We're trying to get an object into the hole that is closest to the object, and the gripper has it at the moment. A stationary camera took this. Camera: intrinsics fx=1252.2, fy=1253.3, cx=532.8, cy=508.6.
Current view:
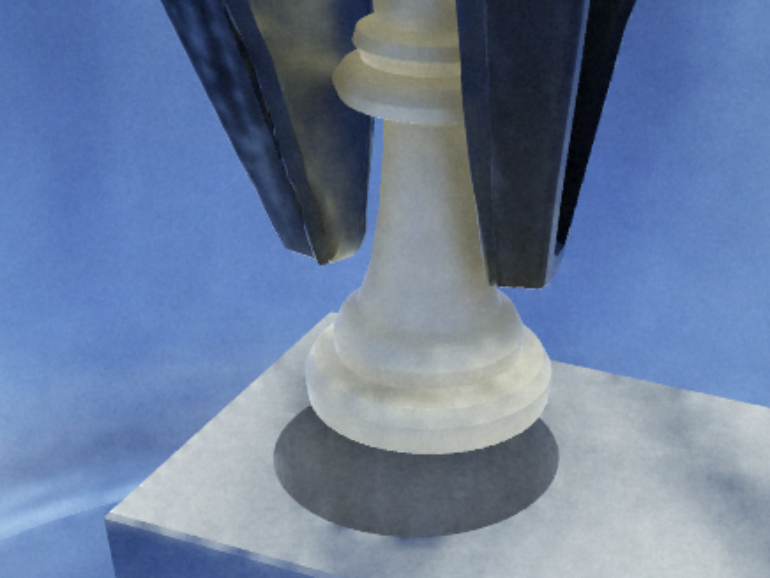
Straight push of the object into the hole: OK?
No. Move the object 3.1 mm nearer to the camera. Then push it straight in.
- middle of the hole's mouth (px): (417, 450)
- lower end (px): (429, 390)
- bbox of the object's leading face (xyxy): [307, 334, 548, 456]
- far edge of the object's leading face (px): (428, 334)
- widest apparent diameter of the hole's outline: 286 px
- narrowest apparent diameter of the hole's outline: 158 px
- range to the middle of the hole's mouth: 13.6 cm
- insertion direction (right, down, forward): [-0.05, 0.81, 0.59]
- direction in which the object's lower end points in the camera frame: [-0.05, 0.82, 0.58]
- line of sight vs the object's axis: 60.0°
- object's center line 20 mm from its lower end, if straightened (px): (428, 214)
